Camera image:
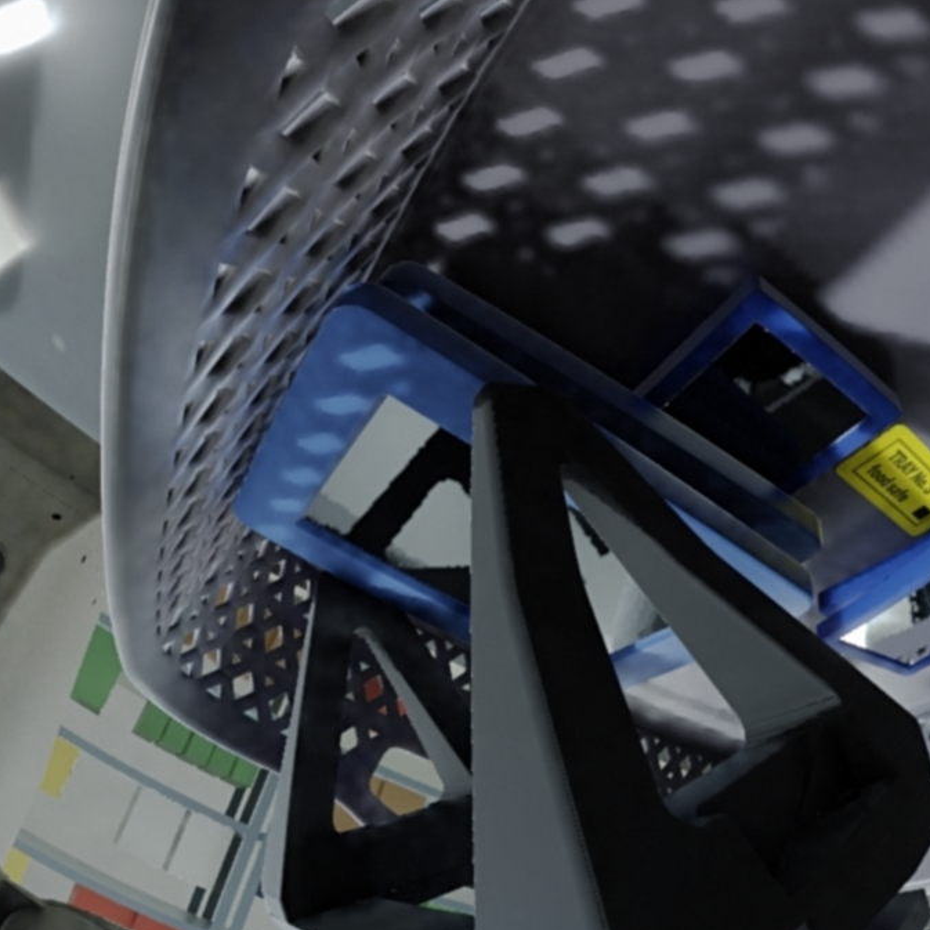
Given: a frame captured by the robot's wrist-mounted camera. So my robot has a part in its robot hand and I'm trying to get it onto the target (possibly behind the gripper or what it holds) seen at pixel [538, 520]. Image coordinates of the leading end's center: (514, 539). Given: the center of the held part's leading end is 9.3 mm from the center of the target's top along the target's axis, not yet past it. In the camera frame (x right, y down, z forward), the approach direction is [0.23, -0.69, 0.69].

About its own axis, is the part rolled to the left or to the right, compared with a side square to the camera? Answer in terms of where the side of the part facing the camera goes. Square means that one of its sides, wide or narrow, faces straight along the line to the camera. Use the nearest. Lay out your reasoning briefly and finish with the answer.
Across its leading end, its midline runs from (282, 404) to (695, 638)
Square to the camera, that would run from (274, 475) to (756, 593)
So it's rolled about 26° to the right
=> right
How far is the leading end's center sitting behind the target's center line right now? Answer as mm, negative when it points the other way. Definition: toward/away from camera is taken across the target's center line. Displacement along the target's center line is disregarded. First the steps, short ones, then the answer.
Leading end at (514, 539), target at (538, 520)
Gap along the axis ≈ 9.3 mm
Pushed straight on, it lands at (523, 504)
Its miss has a component of 11.0 px toward the viewer
Scale that way ≈ 2.88 px/mm
Offset = 11.0 / 2.88 = 3.8 mm
=> -3.8
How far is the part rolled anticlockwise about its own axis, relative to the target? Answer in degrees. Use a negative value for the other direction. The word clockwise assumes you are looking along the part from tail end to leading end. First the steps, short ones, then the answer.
Across its leading end, its midline runs from (282, 404) to (695, 638)
Matched to the target, that would run from (277, 414) to (706, 632)
So it's rolled about 4° clockwise
=> -4
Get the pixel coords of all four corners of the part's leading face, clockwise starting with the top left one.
(356, 264), (823, 576), (596, 679), (239, 493)
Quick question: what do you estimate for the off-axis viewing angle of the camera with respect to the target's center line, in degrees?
52
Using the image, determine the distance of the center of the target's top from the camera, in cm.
14.0 cm
